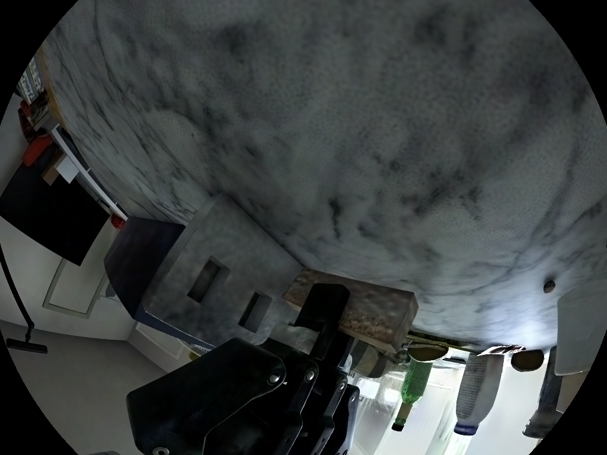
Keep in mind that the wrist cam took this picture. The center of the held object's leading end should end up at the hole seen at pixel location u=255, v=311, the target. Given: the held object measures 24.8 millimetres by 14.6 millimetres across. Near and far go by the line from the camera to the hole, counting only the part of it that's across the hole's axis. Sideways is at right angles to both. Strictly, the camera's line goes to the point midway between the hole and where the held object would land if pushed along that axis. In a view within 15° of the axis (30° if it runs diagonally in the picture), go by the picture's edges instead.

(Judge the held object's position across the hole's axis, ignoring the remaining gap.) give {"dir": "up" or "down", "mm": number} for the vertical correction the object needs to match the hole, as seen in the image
{"dir": "down", "mm": 22.0}

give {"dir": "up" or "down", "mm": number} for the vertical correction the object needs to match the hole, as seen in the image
{"dir": "down", "mm": 22.0}

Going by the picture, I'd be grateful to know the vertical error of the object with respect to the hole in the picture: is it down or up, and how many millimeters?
Up, 22.0 mm

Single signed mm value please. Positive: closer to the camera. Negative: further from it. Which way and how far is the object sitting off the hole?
-18.9

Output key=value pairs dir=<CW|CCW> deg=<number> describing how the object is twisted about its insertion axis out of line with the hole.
dir=CW deg=7

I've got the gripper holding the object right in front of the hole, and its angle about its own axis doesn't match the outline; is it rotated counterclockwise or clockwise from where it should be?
It's rotated 7° clockwise from where it should be.

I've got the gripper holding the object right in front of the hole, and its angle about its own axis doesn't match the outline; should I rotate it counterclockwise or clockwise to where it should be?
Rotate it 7° counterclockwise.

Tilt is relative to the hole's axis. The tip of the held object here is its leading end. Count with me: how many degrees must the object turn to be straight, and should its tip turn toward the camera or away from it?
5 degrees, toward the camera.

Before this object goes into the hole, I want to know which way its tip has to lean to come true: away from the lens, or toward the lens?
Toward the lens

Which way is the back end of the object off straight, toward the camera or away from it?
Toward the camera, by 5°.

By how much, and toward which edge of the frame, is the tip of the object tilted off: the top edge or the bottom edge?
8° toward the top edge
